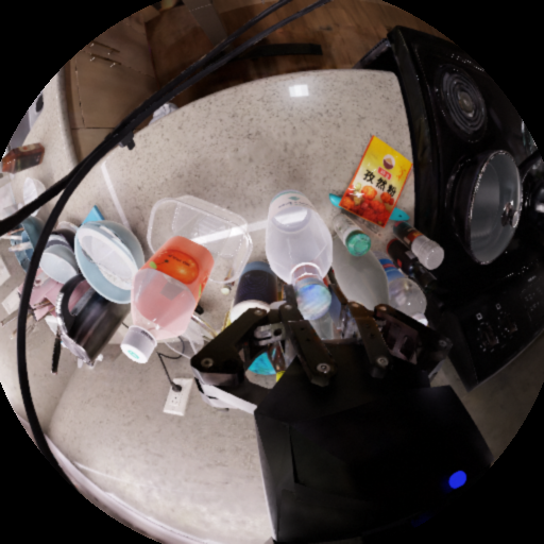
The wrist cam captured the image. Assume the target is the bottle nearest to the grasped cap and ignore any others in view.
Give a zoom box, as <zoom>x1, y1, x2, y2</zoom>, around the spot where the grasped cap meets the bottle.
<zoom>260, 230, 370, 340</zoom>
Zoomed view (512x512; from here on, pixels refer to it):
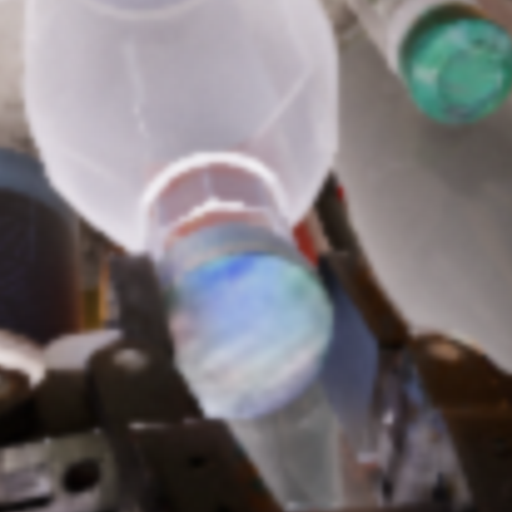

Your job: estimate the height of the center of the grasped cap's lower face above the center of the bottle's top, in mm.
6.0

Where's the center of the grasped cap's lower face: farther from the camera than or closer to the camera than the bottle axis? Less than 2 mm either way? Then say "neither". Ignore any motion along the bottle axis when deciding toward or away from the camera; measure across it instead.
farther

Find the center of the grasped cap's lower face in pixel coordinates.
[229, 306]

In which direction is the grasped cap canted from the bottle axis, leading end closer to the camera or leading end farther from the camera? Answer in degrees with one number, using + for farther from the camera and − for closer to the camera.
+15

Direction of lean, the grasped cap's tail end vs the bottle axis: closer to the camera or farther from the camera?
closer

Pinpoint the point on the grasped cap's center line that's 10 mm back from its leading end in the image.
[239, 329]

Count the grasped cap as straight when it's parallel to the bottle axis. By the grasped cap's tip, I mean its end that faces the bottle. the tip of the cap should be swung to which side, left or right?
right

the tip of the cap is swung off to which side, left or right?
left

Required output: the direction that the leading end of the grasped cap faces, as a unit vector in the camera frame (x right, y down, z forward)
[0.00, -0.30, 0.95]

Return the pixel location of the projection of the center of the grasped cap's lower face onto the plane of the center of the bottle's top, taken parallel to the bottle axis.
[225, 286]

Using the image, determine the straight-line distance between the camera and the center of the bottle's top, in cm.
17.4 cm

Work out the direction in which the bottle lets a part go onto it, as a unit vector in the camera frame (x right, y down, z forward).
[0.02, -0.54, 0.84]

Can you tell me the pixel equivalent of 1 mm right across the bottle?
5.4

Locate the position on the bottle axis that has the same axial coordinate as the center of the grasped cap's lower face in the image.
[227, 281]

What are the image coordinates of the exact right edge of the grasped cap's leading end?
[317, 283]

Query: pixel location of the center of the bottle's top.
[222, 261]
